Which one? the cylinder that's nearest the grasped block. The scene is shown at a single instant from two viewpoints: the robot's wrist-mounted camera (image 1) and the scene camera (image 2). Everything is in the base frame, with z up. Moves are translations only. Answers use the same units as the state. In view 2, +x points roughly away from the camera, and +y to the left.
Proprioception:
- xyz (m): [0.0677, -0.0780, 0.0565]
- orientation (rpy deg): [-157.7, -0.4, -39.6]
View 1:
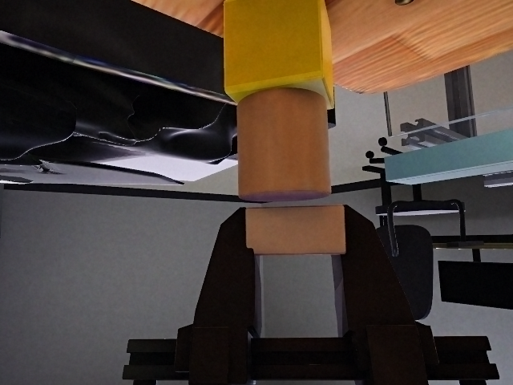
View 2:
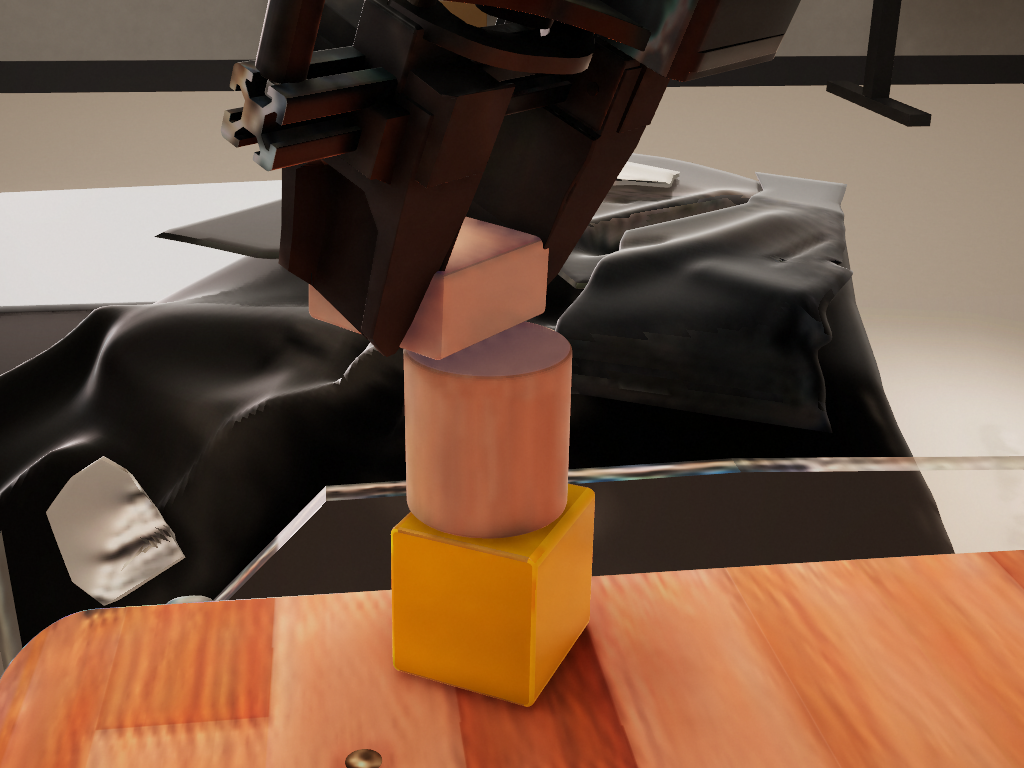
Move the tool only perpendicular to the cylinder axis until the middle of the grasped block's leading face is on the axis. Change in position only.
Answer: [-0.0045, -0.0103, 0.0000]
